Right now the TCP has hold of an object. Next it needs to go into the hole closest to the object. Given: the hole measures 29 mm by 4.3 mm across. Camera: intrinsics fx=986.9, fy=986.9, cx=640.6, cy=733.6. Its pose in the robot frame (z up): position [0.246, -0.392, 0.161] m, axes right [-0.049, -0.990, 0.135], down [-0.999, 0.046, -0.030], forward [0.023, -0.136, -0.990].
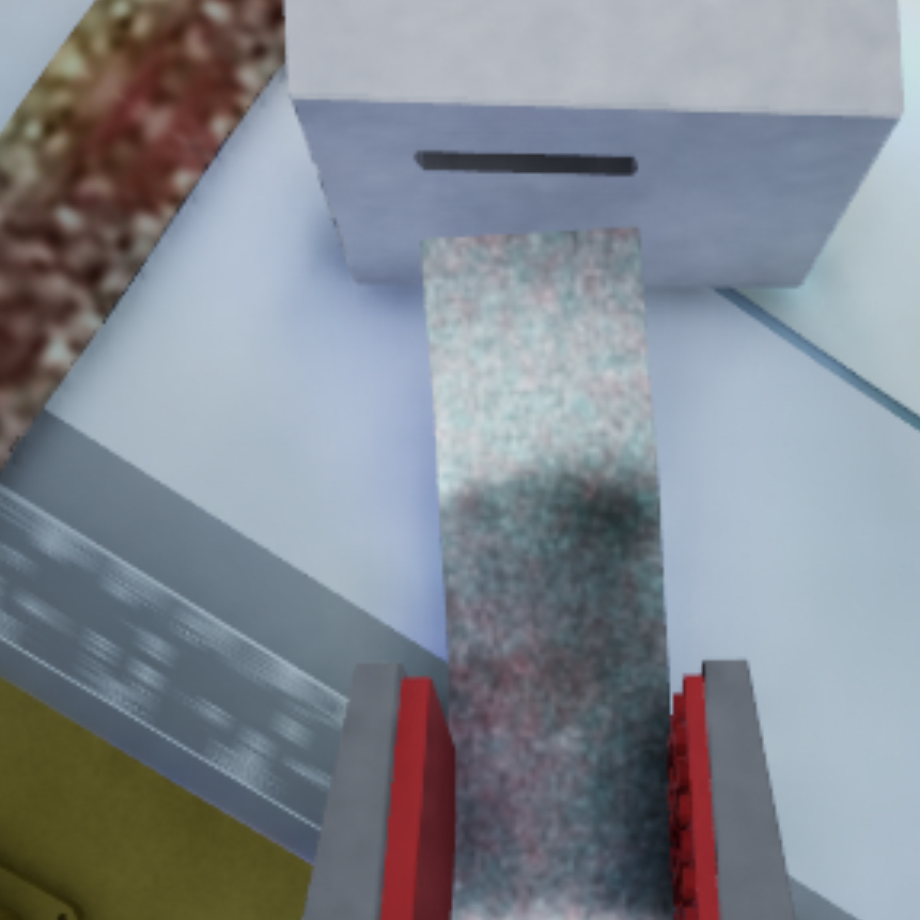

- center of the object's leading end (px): (529, 232)
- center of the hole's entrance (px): (527, 163)
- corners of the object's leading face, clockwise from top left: (423, 233), (635, 226), (634, 231), (425, 239)
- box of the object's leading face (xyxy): [423, 226, 635, 239]
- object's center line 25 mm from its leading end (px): (539, 438)
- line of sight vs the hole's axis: 58.5°
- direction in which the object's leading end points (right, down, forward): [-0.05, -1.00, 0.02]
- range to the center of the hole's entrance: 14.9 cm
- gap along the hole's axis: 14.1 mm
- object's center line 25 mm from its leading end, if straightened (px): (539, 438)
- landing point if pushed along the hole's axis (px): (524, 117)
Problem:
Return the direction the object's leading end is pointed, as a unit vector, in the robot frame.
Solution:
[1.00, 0.00, 0.00]
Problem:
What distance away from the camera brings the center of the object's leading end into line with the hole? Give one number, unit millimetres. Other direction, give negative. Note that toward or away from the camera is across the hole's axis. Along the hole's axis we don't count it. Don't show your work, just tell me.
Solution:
9.2
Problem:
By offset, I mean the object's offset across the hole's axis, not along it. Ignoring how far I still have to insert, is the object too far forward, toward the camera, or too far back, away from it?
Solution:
It's too far forward.
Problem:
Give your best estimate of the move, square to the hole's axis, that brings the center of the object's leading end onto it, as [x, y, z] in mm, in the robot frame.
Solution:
[0.0, -0.6, -9.2]
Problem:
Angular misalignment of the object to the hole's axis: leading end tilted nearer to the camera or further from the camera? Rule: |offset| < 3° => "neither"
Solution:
neither
